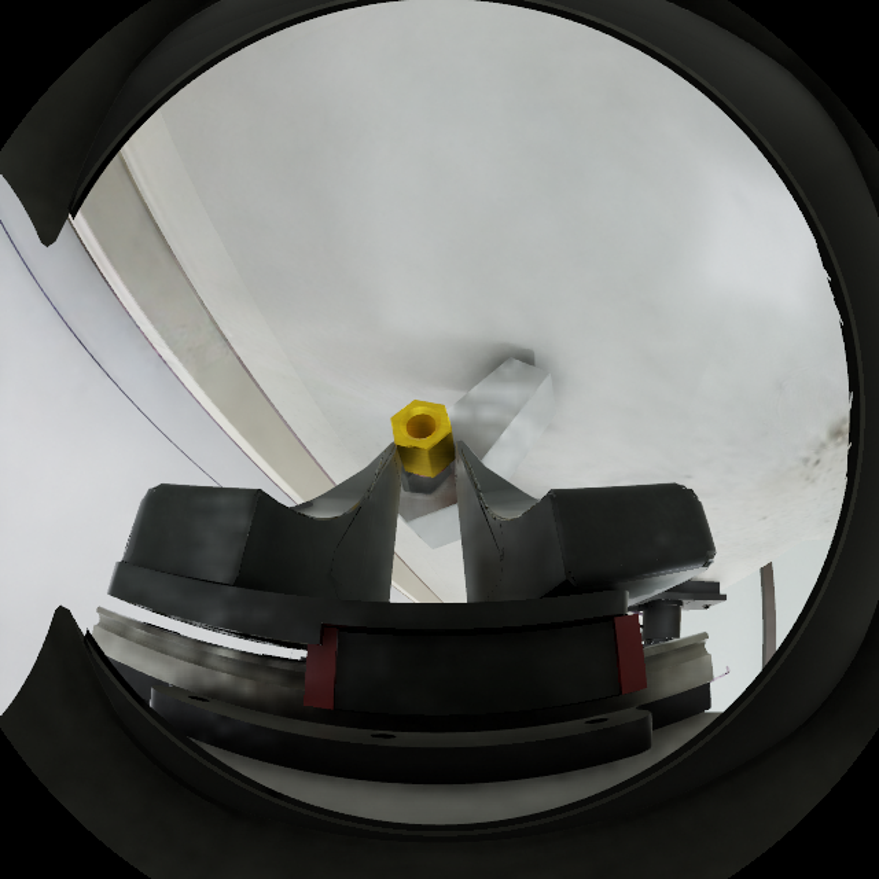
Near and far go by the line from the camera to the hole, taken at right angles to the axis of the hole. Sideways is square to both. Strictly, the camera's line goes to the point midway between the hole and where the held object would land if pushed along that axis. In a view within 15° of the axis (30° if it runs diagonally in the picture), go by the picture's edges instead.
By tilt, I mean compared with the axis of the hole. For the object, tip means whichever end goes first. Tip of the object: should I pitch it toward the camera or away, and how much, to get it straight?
Toward, 11°

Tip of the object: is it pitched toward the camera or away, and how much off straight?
Away, 11°

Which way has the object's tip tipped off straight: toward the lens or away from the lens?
Away from the lens, by 11°.

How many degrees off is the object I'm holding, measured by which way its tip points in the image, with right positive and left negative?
-9°

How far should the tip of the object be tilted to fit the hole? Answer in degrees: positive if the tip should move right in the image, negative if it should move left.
+9°

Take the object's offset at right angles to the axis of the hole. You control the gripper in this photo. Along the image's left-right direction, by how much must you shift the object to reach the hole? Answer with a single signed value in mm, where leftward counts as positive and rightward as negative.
+4.2 mm

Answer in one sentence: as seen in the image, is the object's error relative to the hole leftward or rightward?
Its error is rightward.

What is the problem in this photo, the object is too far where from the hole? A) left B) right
B
